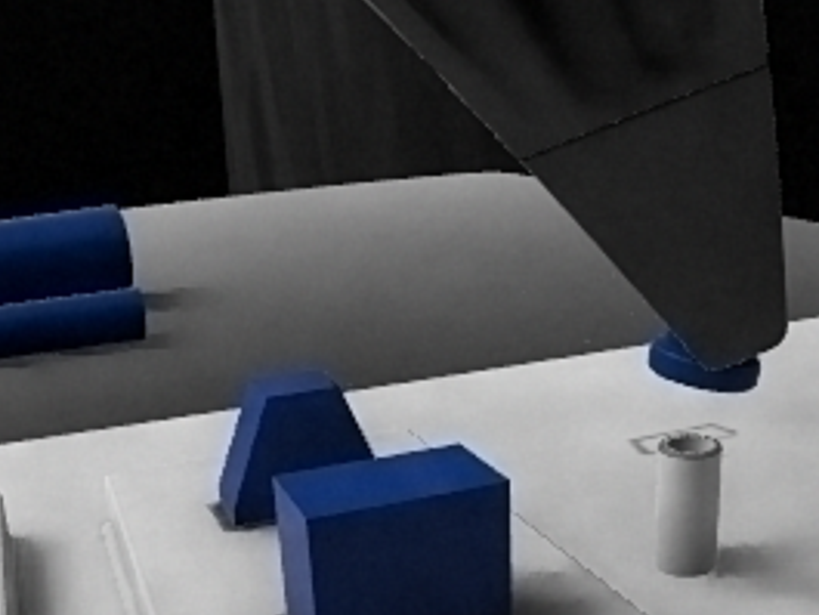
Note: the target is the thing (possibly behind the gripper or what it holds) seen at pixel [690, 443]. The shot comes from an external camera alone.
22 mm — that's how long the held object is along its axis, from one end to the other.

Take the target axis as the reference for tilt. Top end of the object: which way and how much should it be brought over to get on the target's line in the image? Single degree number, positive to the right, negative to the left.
-10°
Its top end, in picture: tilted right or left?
right
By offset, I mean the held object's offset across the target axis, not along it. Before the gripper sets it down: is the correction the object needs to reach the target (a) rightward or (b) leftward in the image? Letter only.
b
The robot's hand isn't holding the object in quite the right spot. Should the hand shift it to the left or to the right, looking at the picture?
It should shift it to the left.
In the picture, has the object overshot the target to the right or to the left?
It has overshot to the right.
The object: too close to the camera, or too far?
Too far
